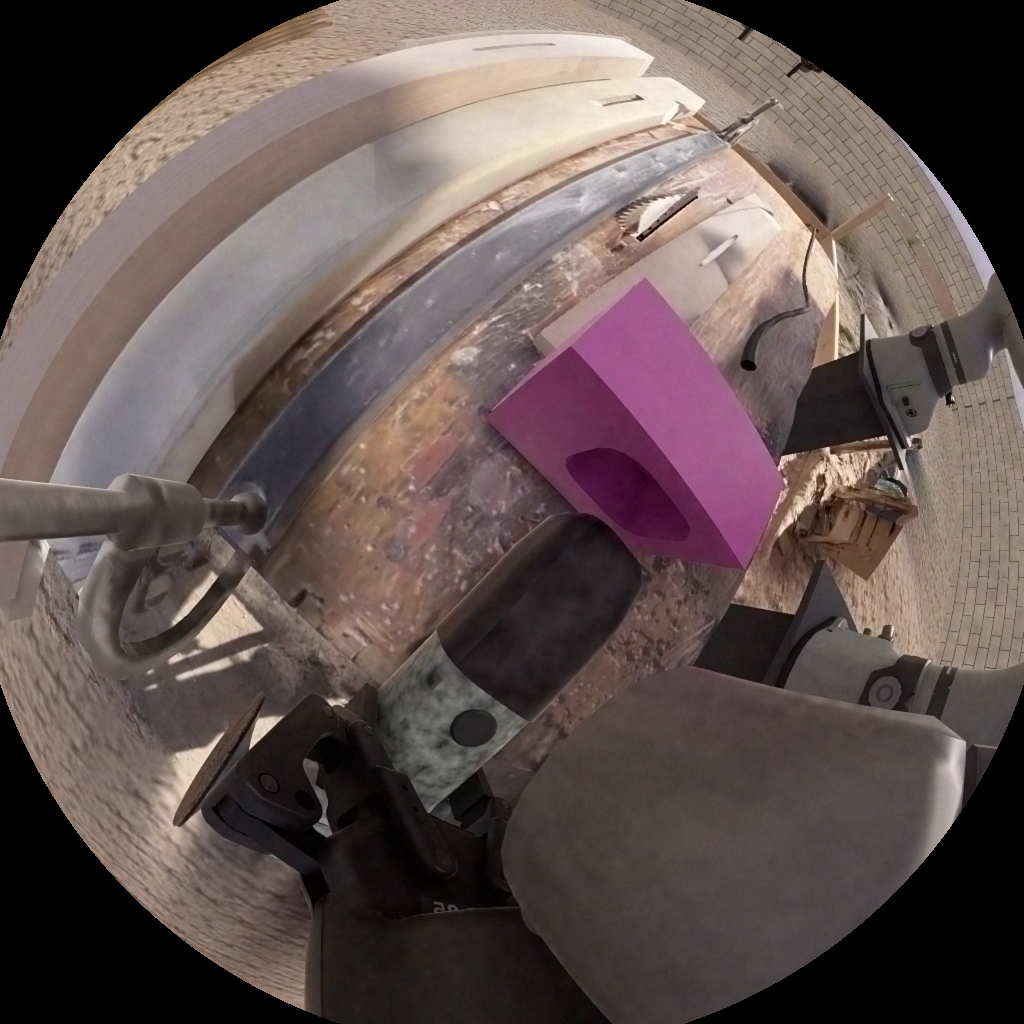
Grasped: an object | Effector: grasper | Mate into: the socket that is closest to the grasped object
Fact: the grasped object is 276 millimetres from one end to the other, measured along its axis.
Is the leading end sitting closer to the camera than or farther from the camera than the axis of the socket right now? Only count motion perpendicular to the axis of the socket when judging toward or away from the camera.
farther
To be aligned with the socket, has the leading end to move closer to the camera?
yes
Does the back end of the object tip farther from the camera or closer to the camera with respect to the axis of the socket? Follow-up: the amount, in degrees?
0°
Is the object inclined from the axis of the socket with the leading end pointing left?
no
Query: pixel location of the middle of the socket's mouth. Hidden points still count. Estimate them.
(625, 498)
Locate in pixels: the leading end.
(602, 542)
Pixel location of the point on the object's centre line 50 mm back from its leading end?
(535, 618)
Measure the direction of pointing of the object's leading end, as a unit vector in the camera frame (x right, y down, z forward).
[0.68, -0.71, 0.20]
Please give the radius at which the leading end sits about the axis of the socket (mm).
14.6 mm
